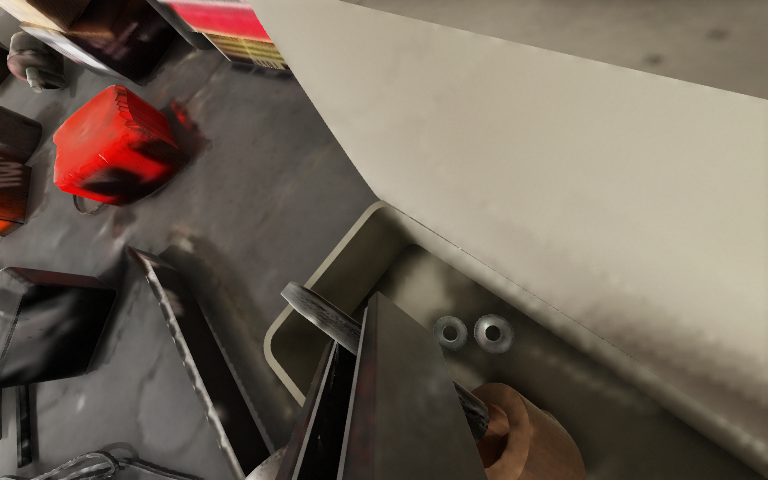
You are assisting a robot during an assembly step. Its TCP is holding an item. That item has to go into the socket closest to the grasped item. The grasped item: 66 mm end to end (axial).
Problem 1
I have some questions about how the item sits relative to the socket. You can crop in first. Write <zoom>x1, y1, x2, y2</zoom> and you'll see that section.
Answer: <zoom>410, 320, 570, 480</zoom>
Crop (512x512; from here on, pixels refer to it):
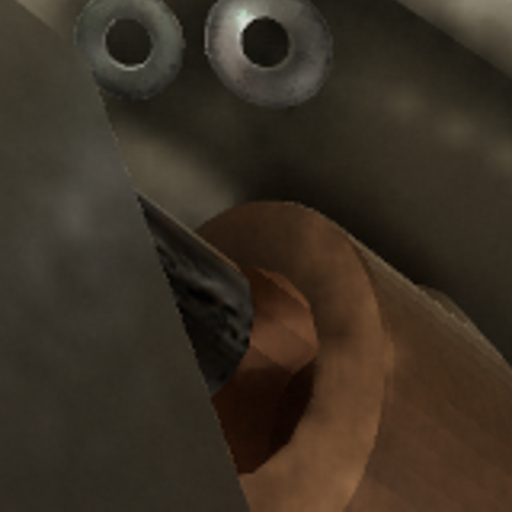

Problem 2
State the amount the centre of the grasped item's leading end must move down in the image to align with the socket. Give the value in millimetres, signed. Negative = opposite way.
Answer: 0

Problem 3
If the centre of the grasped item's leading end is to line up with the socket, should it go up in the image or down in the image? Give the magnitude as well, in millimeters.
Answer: 0 mm

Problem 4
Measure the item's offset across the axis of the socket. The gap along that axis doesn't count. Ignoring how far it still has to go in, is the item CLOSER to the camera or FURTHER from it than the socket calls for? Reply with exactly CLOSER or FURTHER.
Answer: FURTHER

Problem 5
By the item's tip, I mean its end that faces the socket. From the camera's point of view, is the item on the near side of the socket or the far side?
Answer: The far side.

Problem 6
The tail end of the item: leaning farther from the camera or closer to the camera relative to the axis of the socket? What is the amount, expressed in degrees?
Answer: 0 degrees
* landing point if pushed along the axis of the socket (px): (215, 343)
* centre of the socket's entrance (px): (235, 365)
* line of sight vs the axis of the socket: 48 degrees
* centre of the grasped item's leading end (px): (196, 329)
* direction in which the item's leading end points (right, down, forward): [0.77, 0.62, 0.12]
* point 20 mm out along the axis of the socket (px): (65, 240)
